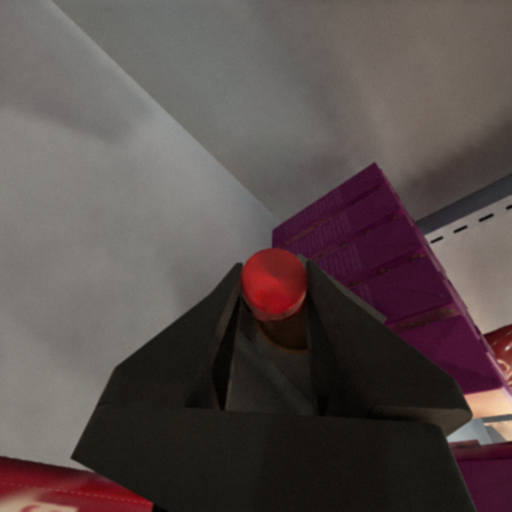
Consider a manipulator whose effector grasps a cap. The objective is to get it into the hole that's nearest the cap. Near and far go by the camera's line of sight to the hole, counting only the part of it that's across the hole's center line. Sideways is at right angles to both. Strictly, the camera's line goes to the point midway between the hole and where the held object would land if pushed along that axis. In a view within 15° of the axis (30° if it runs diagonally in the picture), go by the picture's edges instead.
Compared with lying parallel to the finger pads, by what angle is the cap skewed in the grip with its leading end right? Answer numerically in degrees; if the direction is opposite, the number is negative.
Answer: 1

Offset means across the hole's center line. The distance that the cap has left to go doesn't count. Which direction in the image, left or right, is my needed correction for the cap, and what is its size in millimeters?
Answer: Right, 14 mm

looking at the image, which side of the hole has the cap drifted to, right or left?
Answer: left

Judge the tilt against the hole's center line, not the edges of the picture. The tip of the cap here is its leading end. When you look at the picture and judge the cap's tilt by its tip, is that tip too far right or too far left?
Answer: The tip is too far right.

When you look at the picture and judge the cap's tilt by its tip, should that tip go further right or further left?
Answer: The tip should go further left.

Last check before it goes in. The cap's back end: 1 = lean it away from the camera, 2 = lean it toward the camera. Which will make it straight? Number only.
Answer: 1

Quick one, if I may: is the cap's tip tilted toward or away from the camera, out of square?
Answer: Away

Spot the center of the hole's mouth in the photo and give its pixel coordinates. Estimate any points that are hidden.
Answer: (290, 316)

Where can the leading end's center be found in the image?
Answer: (273, 290)

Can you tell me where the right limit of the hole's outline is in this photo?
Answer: (324, 332)

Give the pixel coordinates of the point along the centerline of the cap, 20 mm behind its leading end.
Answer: (273, 278)

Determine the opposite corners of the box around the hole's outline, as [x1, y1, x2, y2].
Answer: [256, 288, 324, 350]

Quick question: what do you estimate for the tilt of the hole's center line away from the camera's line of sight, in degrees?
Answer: 37 degrees

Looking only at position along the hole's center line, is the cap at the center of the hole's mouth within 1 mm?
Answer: No

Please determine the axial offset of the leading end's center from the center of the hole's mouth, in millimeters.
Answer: 17 mm

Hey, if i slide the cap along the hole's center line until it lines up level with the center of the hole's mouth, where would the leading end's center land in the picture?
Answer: (266, 309)
